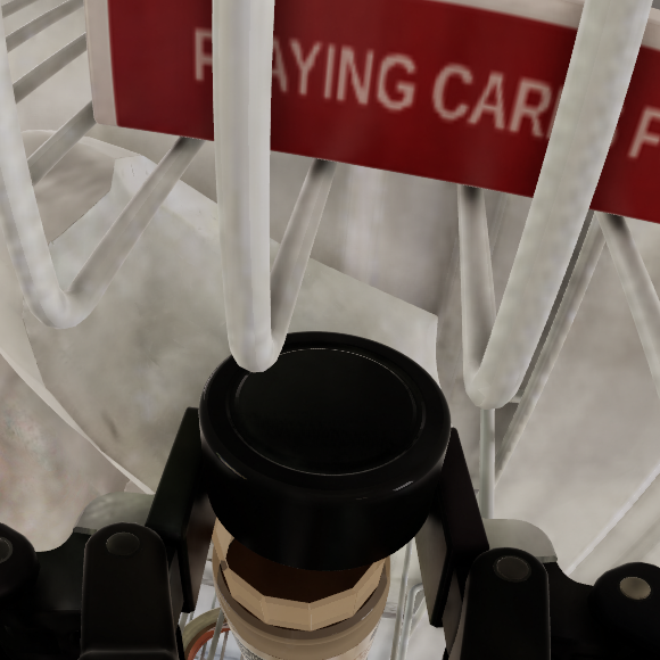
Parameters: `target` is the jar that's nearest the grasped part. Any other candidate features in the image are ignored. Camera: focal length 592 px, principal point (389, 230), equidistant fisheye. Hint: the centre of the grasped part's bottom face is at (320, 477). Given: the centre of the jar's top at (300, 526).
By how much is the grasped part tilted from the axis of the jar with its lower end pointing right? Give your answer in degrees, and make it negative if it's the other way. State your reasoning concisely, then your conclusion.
Lower end at (320, 477)
20 mm back along its center line: (326, 401)
If it were straight, that would be at (323, 417)
The difference has a component of 2.2 px right
At about 5.89 px/mm, that's 2.2 / 5.89 = 0.4 mm
Its tail end leans asin(0.4 / 20) = 1° that way, so its lower end points left
So: -1
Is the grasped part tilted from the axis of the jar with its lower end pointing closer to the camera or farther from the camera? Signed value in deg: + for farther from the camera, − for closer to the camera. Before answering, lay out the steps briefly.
If it were straight, the grasped part would be seen about 31° from end-on
It's seen about 41° from end-on
Its tail end leans 41 - 31 = 10° farther from the camera, so its lower end points closer to the camera
So: -10
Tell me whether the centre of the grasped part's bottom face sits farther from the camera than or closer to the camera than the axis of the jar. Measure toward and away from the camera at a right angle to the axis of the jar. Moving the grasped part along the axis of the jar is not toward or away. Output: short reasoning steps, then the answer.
Lower end at (320, 477), jar at (300, 526)
Gap along the axis ≈ 15.9 mm
Pushed straight on, it lands at (318, 514)
Its miss has a component of 13.2 px farther from the camera
Scale that way ≈ 4.06 px/mm
Offset = 13.2 / 4.06 = 3.3 mm
So: farther
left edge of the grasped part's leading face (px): (207, 468)
